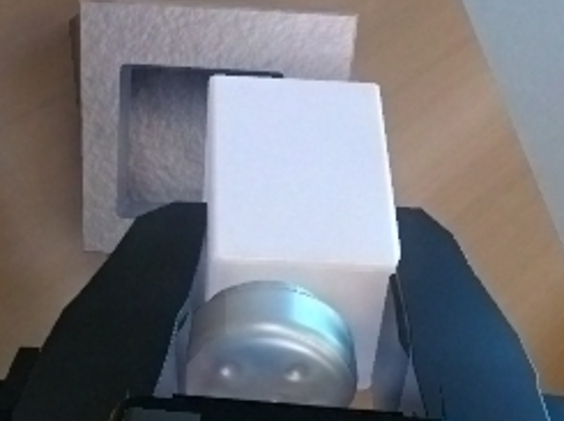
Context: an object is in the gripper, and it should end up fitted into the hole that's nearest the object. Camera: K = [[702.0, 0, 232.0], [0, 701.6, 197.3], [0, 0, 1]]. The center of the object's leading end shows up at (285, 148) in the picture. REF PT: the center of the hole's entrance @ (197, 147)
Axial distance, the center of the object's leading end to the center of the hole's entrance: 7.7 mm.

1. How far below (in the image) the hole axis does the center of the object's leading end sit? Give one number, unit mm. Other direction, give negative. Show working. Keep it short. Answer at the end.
Leading end at (285, 148), hole at (197, 147)
Gap along the axis ≈ 7.7 mm
Pushed straight in, it lands at (284, 140)
Its miss has a component of 8.0 px toward the top of the picture
Scale that way ≈ 4.22 px/mm
Offset = 8.0 / 4.22 = 1.9 mm
So: -1.9

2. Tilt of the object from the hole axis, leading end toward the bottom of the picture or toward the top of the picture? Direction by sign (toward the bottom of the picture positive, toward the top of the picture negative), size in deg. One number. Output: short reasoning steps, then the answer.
Leading end at (285, 148)
50 mm back along its center line: (289, 311)
If it were straight, that would be at (292, 227)
The difference has a component of 90.0 px toward the bottom of the picture
At about 5.86 px/mm, that's 90.0 / 5.86 = 15.4 mm
Its back end leans asin(15.4 / 50) = 18° that way, so its leading end points toward the top of the picture
So: -18

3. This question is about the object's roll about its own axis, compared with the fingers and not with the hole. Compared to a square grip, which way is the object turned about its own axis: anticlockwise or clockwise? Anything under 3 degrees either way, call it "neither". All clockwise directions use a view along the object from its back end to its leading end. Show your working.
Across its leading end, its midline runs from (204, 144) to (366, 153)
Square in the fingers, that would run from (204, 147) to (366, 150)
So it's rolled about 2° clockwise
So: neither

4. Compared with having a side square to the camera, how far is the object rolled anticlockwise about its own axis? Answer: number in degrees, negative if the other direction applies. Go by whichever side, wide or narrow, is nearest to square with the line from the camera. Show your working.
Across its leading end, its midline runs from (204, 144) to (366, 153)
Square to the camera, that would run from (204, 151) to (367, 146)
So it's rolled about 6° clockwise
So: -6

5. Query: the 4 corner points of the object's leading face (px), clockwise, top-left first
(205, 72), (378, 81), (355, 216), (203, 207)

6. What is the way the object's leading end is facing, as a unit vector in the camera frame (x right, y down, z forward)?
[0.05, -0.58, 0.81]

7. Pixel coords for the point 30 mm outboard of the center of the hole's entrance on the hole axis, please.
(181, 185)
